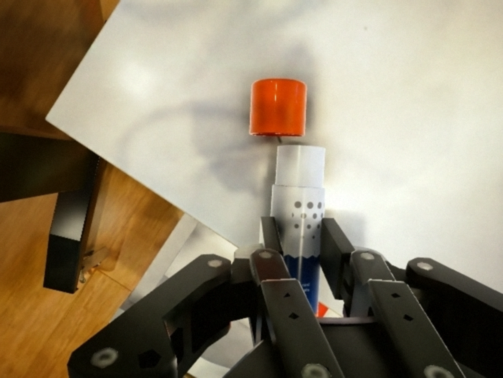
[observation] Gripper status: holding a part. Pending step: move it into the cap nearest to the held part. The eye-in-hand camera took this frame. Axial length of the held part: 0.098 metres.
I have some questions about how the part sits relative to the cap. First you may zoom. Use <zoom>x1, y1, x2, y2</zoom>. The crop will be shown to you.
<zoom>240, 90, 460, 310</zoom>
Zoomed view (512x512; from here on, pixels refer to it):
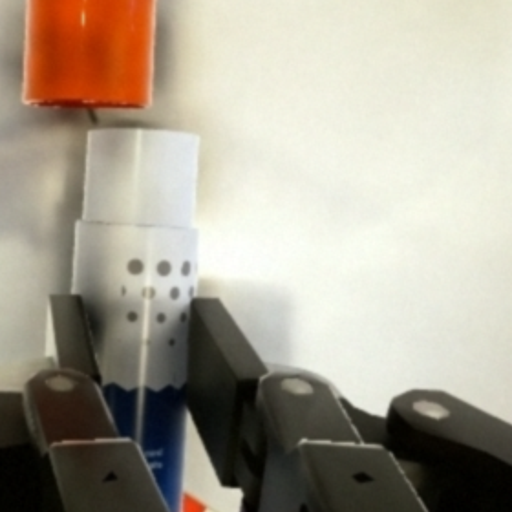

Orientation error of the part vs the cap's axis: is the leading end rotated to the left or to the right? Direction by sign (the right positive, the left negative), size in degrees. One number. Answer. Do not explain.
1

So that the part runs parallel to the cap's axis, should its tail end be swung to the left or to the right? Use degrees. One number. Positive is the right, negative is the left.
1

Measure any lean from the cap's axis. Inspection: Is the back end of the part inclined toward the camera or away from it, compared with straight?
The back end is inclined 4° toward the camera.

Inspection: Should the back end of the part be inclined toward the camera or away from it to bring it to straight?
The back end should be inclined 4° away from the camera.

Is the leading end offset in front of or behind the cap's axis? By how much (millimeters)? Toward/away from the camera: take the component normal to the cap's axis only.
Can't tell exactly from this view: somewhere between 9.0 mm in front and 15.0 mm behind. I'd look again from closer, or from another side.

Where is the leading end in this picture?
(143, 134)

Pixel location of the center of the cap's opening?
(86, 105)

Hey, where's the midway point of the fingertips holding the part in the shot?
(131, 339)

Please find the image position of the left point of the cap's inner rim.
(28, 103)

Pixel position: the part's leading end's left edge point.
(88, 131)

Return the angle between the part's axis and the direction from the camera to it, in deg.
85°

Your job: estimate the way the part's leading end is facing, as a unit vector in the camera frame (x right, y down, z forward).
[0.06, -1.00, -0.03]

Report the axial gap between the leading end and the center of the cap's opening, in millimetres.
5.7 mm

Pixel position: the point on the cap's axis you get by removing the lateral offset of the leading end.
(85, 132)

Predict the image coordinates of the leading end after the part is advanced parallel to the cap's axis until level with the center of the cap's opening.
(144, 107)
